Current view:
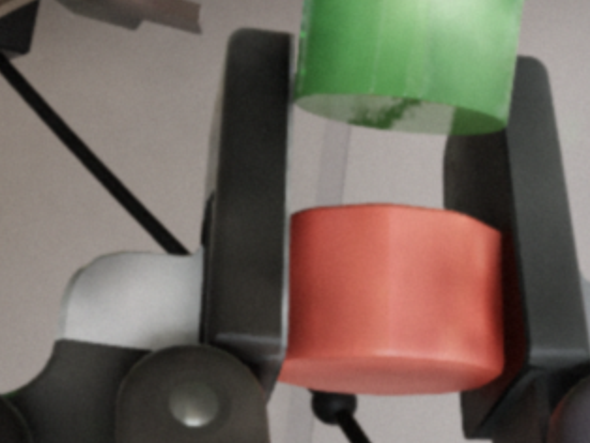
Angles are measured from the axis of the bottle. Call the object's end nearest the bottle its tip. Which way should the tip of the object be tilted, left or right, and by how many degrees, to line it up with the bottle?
Right, 5 degrees

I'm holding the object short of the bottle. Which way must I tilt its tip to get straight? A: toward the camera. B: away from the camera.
A

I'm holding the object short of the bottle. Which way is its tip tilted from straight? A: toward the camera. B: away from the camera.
B

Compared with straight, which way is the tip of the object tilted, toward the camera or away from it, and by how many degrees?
Away from the camera, 14°

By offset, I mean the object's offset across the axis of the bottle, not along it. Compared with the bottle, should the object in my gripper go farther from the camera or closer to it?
It should go closer to the camera.

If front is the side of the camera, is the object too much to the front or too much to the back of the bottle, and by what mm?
Too much to the back, 8.8 mm.

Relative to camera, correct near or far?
Near
